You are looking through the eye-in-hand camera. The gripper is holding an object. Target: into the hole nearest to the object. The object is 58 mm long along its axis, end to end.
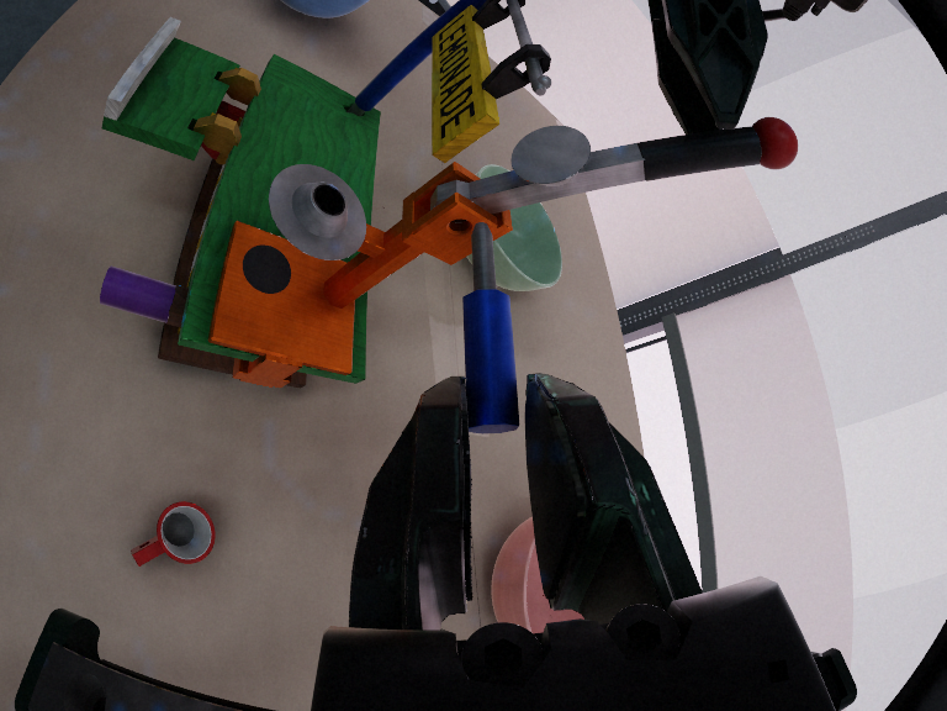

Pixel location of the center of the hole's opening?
[459, 226]
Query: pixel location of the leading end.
[481, 225]
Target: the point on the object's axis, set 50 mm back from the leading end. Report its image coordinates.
[491, 395]
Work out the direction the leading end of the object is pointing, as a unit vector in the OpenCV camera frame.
[-0.04, -0.94, 0.34]
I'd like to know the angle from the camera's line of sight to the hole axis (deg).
53°
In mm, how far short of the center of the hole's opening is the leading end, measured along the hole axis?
6.9 mm
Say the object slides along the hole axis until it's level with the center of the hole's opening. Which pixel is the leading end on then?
[479, 207]
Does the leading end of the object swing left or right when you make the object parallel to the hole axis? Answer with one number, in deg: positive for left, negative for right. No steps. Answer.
1
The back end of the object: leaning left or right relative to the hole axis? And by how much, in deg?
left, 1°
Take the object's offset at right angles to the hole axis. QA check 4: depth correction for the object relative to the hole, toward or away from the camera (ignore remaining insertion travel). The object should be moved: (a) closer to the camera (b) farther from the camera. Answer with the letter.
b
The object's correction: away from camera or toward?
Away from the camera.
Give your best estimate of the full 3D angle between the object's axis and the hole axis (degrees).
1°
